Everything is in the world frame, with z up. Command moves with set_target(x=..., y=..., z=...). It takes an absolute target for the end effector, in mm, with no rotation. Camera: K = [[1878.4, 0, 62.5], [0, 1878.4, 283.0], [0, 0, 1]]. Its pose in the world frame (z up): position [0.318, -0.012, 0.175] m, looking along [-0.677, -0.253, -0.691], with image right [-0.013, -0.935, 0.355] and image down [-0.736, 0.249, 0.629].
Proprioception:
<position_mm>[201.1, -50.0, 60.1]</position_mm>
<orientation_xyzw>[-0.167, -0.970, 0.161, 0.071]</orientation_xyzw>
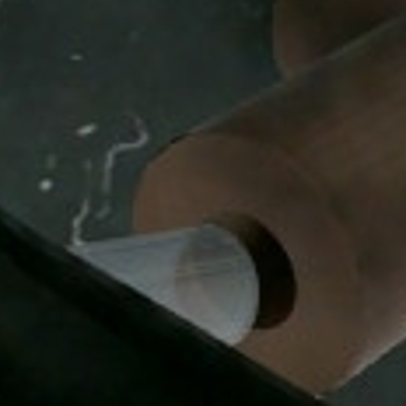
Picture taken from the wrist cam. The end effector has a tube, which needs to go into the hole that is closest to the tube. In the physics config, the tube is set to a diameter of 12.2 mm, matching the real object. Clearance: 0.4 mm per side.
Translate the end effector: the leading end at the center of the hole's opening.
set_target(x=200.5, y=-54.1, z=58.6)

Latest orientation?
[-0.167, -0.970, 0.161, 0.071]
